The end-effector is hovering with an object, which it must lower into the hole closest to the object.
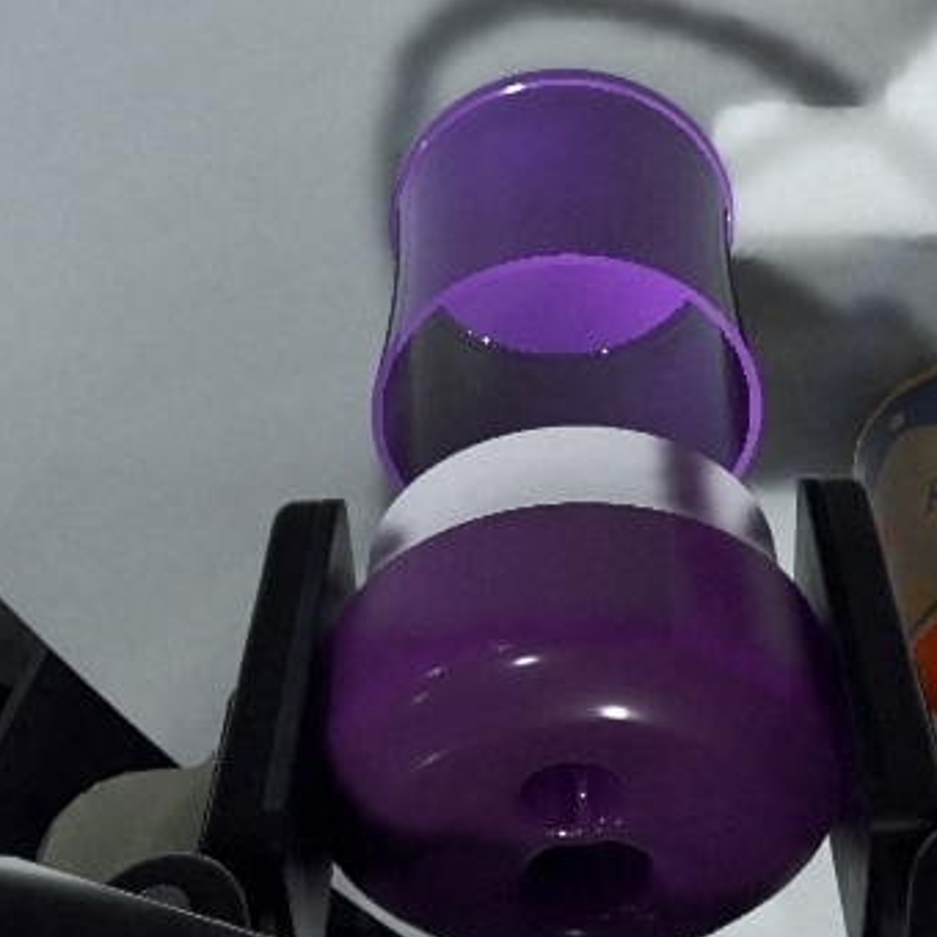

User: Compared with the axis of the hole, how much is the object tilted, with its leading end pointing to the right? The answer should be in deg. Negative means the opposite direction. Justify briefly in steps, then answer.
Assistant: Leading end at (573, 575)
20 mm back along its center line: (578, 760)
If it were straight, that would be at (577, 747)
The difference has a component of 0.5 px to the right
At about 11.61 px/mm, that's 0.5 / 11.61 = 0.0 mm
Its rear end leans asin(0.0 / 20) = 0° that way
Answer: 0
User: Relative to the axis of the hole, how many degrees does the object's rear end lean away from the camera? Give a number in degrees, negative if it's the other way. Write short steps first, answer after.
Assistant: If it were straight, the object would be seen about 45° from end-on
It's seen about 50° from end-on
Its rear end leans 50 - 45 = 5° further from the camera, so its leading end points nearer to the camera
Answer: 5
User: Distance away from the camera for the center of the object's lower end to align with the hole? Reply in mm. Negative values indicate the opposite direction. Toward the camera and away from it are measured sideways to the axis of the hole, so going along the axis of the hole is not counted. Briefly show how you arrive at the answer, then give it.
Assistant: Leading end at (573, 575), hole at (567, 419)
Gap along the axis ≈ 23.1 mm
Pushed straight in, it lands at (569, 422)
Its miss has a component of 3.3 px further from the camera
Scale that way ≈ 7.11 px/mm
Offset = 3.3 / 7.11 = 0.5 mm
Answer: -0.5
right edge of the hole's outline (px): (751, 413)
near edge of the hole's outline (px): (563, 263)
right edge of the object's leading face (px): (776, 568)
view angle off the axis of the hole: 39°
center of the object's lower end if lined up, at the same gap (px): (570, 571)
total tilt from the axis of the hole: 5°
